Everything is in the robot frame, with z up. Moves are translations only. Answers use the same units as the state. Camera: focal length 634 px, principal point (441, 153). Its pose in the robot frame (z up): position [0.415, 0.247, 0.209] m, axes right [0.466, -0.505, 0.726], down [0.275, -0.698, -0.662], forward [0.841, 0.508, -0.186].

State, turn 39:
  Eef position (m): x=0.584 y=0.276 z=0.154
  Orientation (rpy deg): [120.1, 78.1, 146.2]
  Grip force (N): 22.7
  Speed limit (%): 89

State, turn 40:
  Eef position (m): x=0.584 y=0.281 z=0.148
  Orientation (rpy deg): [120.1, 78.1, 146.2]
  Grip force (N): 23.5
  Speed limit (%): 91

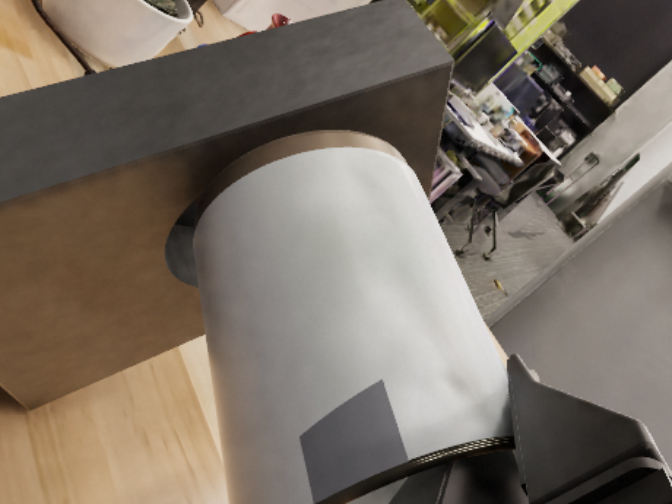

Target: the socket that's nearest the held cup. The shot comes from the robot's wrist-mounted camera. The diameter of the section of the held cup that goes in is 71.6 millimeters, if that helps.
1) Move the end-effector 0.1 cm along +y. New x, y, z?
x=0.584 y=0.282 z=0.148
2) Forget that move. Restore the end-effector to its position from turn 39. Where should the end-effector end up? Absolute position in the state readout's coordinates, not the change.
x=0.584 y=0.276 z=0.154
